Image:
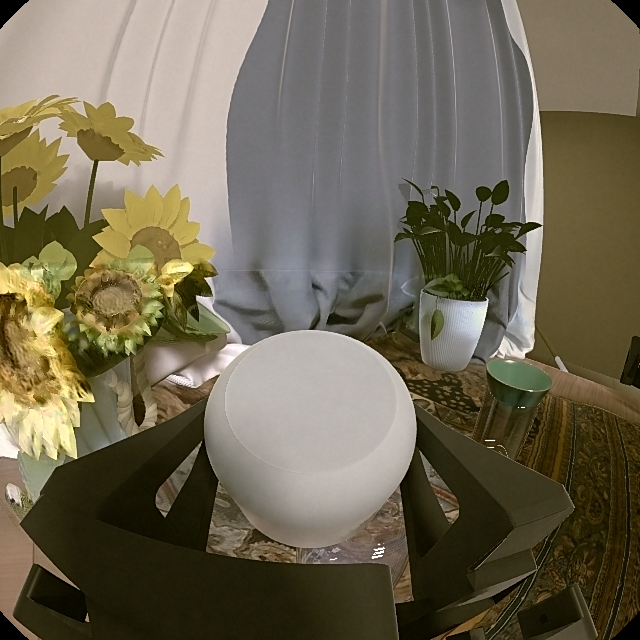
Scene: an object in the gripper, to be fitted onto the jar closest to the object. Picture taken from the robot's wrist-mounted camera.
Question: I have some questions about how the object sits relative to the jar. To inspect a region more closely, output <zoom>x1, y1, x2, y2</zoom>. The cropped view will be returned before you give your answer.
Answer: <zoom>160, 260, 500, 600</zoom>
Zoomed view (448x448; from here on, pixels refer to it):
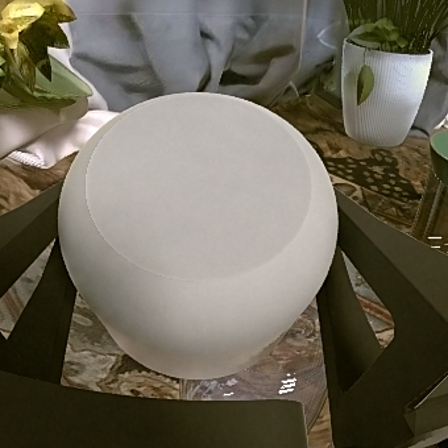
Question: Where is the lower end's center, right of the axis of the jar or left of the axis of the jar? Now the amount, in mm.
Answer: Left, 28.2 mm
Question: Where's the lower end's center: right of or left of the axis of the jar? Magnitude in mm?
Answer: Left, 28.2 mm
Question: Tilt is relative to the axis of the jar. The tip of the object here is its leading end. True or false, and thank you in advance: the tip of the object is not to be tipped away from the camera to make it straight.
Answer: True
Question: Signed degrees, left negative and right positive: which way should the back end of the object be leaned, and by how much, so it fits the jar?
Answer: -3°
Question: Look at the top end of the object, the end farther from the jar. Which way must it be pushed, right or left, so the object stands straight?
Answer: Left
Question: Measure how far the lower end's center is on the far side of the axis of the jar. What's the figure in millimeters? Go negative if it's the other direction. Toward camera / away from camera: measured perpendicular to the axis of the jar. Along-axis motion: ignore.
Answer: -6.8
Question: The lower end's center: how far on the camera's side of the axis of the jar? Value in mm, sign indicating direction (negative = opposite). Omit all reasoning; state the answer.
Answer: 6.8
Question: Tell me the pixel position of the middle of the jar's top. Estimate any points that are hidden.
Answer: (270, 316)
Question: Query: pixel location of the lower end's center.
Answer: (197, 281)
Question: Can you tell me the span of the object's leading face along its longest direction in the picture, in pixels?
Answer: 202 px
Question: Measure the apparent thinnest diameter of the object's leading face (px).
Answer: 182 px
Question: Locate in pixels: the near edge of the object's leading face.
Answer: (176, 377)
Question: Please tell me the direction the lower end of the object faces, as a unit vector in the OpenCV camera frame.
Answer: [-0.03, 0.75, 0.66]
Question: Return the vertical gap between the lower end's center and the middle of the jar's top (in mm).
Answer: 23.7 mm
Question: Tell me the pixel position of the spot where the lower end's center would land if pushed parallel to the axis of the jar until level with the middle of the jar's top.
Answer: (195, 321)
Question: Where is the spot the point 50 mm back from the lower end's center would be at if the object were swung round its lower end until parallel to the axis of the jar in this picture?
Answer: (201, 155)
